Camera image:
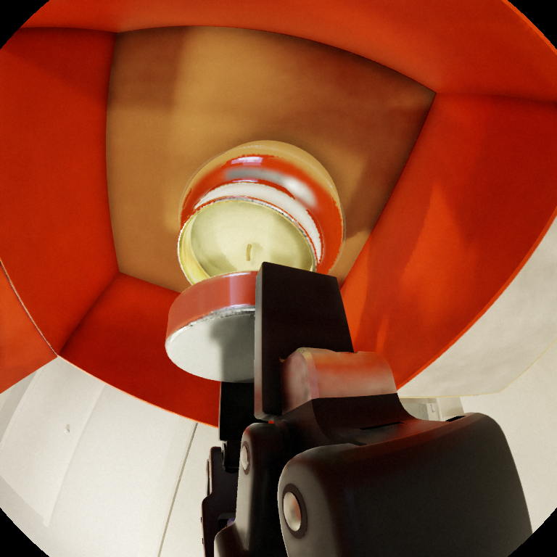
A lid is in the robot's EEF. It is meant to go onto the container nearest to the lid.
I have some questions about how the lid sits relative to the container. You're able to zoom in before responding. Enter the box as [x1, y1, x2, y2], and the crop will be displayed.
[130, 130, 410, 410]
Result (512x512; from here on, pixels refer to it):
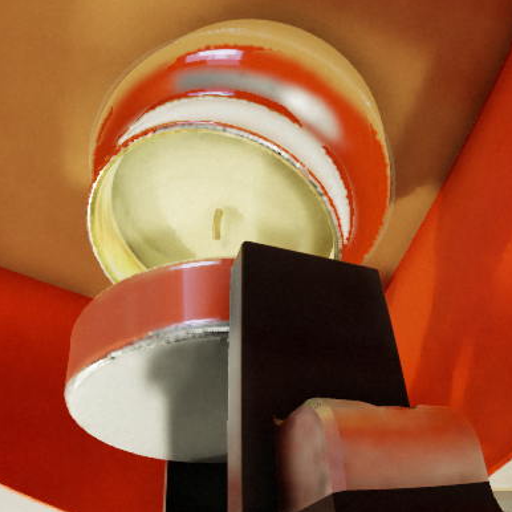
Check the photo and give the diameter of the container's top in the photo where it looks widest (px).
267
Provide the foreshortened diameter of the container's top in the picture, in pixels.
211
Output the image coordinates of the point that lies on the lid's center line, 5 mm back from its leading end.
(228, 379)
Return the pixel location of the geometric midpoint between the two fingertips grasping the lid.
(239, 353)
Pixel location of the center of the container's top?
(206, 251)
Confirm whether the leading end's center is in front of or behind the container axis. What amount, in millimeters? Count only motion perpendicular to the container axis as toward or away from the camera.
11.3 mm behind
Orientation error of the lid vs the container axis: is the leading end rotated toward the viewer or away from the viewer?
toward
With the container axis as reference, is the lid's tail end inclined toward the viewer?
no
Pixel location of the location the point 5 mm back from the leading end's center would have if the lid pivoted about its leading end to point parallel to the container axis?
(221, 376)
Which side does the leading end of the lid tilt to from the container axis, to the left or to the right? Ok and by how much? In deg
17° left
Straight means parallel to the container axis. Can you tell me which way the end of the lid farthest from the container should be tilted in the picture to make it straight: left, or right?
Left
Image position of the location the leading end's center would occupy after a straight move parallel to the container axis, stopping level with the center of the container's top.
(242, 302)
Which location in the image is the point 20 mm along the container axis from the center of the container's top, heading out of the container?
(179, 316)
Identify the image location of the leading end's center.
(226, 357)
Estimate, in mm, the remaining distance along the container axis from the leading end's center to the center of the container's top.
16.8 mm
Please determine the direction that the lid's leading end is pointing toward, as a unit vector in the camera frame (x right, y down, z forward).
[-0.11, -0.76, 0.64]
